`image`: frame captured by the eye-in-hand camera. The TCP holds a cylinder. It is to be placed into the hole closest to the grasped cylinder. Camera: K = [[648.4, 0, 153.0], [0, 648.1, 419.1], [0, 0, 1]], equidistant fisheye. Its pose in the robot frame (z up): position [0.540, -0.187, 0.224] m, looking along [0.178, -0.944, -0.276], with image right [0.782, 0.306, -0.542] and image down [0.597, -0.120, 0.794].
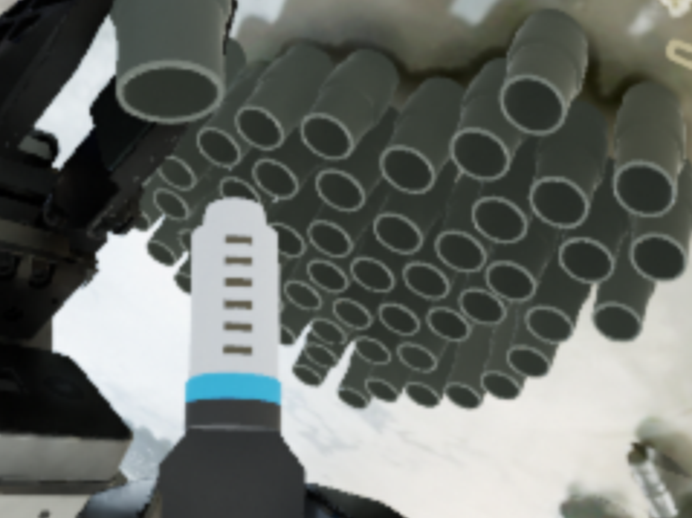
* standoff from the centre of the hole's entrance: 2.68 cm
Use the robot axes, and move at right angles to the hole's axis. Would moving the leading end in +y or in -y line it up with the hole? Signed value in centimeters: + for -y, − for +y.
0.66
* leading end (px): (235, 211)
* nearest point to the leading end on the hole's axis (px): (171, 218)
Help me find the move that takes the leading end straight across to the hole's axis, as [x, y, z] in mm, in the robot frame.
[-7.7, -6.6, 5.3]
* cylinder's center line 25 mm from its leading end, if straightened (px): (239, 351)
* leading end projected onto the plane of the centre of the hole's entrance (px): (228, 87)
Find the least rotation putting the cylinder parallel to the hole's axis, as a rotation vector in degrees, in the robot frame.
[0, 2, 0]
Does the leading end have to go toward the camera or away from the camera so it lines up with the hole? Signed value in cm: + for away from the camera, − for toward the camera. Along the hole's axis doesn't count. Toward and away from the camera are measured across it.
0.26
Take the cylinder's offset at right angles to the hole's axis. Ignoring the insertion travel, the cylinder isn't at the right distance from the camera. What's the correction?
Move it farther from the camera.
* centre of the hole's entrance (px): (170, 95)
